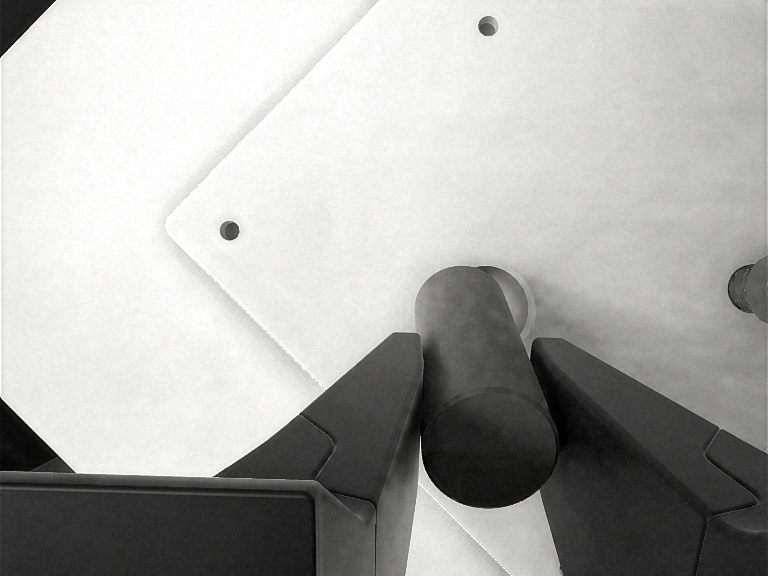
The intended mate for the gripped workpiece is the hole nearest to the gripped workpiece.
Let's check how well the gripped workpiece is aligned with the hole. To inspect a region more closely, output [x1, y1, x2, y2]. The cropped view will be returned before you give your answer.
[300, 140, 630, 470]
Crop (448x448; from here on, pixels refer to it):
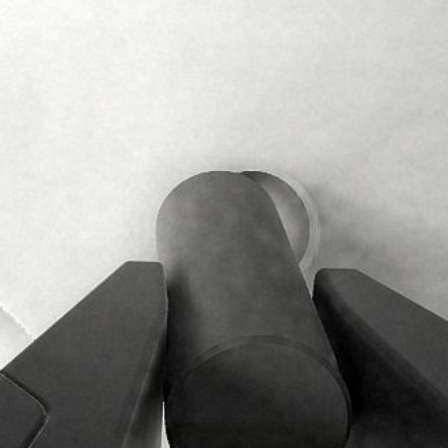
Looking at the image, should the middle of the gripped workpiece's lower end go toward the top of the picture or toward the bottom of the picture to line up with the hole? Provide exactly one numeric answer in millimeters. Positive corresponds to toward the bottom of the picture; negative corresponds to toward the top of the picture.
+0.8
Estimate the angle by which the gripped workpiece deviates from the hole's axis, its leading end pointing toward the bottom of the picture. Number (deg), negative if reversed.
-17.3
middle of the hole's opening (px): (256, 232)
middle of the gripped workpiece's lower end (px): (217, 228)
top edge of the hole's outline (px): (256, 169)
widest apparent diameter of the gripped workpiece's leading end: 124 px
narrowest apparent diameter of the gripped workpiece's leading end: 116 px
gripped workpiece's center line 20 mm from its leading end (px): (230, 289)
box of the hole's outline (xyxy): [194, 170, 318, 294]
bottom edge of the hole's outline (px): (256, 294)
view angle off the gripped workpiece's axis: 20.2°
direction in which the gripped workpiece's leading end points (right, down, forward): [0.02, -0.31, 0.95]
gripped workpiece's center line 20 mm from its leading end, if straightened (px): (231, 236)
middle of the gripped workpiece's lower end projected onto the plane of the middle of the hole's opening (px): (212, 226)
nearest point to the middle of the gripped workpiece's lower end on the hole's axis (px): (263, 235)
